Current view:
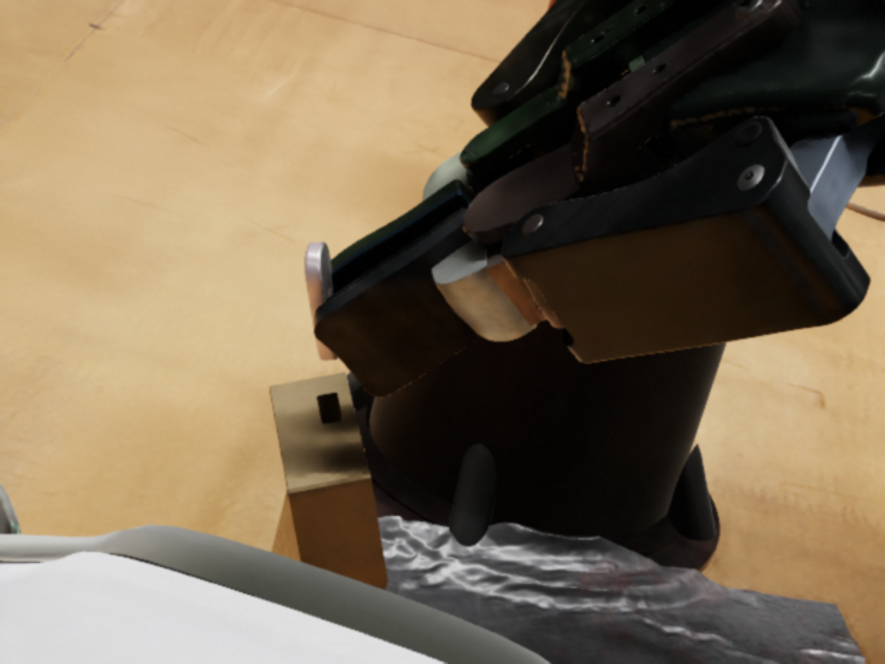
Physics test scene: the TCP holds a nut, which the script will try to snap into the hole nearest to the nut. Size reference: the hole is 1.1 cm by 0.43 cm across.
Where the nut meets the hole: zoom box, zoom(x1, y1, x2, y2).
zoom(140, 120, 500, 480)
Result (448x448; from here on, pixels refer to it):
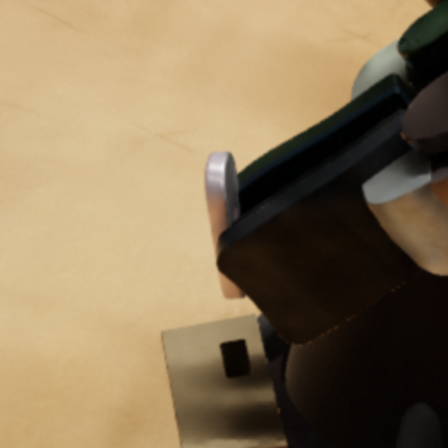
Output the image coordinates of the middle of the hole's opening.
[235, 358]
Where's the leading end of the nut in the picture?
[238, 292]
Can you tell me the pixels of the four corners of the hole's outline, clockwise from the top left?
[219, 343], [244, 338], [253, 373], [226, 378]
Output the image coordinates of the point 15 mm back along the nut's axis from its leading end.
[225, 209]
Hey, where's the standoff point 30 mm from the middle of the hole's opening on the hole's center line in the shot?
[208, 198]
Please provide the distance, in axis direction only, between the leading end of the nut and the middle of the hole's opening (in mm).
16
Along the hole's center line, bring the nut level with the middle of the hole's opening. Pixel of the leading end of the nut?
[253, 379]
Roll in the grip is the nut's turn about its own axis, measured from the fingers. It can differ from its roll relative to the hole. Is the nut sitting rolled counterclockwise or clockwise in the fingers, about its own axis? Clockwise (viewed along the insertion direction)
Clockwise
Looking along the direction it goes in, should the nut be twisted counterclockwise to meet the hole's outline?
Yes.
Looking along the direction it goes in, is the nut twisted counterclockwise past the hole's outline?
No.
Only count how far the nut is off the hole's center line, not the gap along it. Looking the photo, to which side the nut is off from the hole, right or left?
Right
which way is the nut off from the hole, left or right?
right
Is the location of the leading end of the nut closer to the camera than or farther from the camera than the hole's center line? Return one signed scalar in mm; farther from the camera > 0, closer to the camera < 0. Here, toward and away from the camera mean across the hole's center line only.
-7
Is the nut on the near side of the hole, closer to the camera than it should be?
Yes
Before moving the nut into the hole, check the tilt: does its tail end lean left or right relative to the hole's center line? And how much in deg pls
0°
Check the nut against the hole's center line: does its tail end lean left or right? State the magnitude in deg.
0°
